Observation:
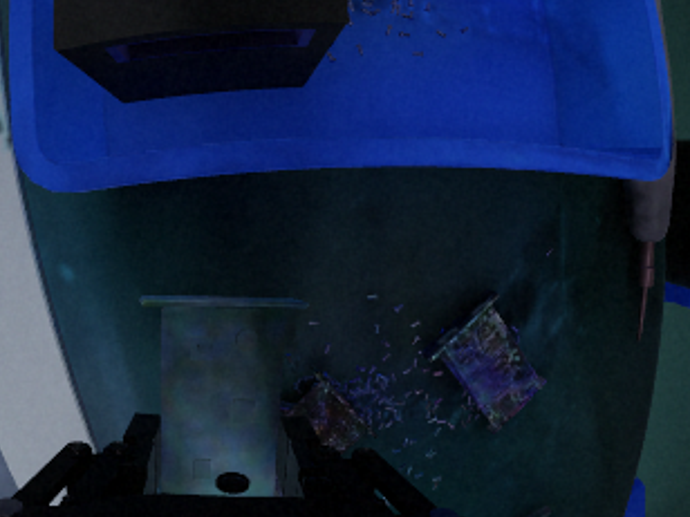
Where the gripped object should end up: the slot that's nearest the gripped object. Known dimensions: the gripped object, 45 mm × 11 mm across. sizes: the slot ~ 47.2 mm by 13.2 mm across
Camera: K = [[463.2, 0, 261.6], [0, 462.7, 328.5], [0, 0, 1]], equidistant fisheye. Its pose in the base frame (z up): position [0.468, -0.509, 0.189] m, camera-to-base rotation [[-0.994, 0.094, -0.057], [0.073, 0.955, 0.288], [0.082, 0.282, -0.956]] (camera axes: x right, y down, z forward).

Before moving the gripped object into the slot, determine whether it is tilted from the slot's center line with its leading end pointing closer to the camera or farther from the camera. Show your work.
If it were straight, the gripped object would be seen about 103° from end-on
It's seen about 96° from end-on
Its back end leans 103 - 96 = 7° closer to the camera, so its leading end points farther from the camera
Answer: farther
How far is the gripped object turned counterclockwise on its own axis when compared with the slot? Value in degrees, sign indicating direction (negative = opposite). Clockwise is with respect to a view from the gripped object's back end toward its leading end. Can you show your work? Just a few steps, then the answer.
Across its leading end, its midline runs from (140, 297) to (301, 300)
Matched to the slot, that would run from (142, 295) to (306, 302)
So it's rolled about 14° clockwise
Answer: -14
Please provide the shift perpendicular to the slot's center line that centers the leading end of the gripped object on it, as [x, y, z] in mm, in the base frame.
[-1.9, 0.0, 0.7]
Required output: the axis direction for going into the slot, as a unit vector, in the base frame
[0.00, -1.00, 0.00]
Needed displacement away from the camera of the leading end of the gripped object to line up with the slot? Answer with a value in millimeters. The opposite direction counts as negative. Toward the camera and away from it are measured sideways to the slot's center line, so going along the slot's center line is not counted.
-0.7
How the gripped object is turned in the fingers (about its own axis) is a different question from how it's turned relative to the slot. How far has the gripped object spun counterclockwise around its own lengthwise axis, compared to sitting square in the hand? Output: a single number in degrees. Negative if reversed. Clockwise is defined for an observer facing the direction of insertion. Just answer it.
-12
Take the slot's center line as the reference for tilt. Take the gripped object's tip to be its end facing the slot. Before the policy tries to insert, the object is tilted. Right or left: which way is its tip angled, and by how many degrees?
Right, 8 degrees
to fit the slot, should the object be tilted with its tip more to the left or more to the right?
left
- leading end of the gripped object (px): (224, 298)
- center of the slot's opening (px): (210, 42)
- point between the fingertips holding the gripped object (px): (219, 440)
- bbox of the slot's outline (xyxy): [116, 30, 304, 60]
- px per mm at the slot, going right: 3.8
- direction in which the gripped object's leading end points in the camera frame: [0.05, -0.99, -0.16]
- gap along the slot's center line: 69.6 mm
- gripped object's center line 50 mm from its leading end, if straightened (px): (240, 456)
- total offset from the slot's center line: 2.0 mm
